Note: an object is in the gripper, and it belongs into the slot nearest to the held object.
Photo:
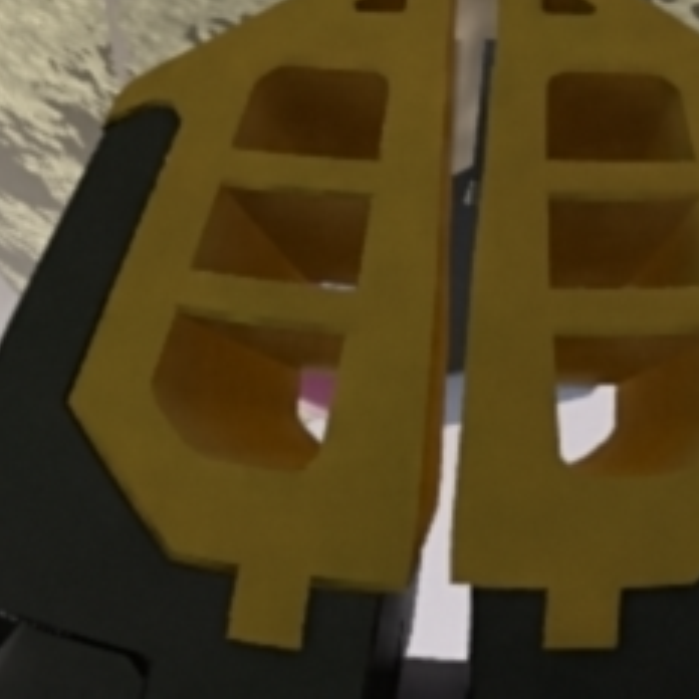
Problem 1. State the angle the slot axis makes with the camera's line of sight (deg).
25°

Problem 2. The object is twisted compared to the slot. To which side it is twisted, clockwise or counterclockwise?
Counterclockwise

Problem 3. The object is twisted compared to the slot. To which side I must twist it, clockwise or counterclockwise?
Clockwise

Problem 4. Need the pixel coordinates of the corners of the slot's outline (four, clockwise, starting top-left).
[472, 179], [542, 198], [534, 222], [463, 202]

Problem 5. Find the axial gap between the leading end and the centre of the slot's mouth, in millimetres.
2.1 mm

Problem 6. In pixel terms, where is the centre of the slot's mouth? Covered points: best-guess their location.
[503, 200]

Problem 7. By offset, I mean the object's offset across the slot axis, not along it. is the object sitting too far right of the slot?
no

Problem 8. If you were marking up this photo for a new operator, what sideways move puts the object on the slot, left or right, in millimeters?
Right, 8.9 mm

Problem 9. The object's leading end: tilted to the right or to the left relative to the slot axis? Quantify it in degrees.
Hard to tell from this view: somewhere between 10° left and 19° right. A closer look or another angle would help.

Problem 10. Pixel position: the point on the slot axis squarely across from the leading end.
[504, 195]

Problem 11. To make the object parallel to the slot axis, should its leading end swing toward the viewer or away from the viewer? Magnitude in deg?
Unclear from this view: somewhere between 13° toward and 17° away. A closer look or another angle would help.

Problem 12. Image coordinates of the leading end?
[443, 170]

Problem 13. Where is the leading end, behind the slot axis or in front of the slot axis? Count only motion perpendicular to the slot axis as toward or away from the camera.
Behind

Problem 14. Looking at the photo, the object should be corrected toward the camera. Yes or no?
Yes
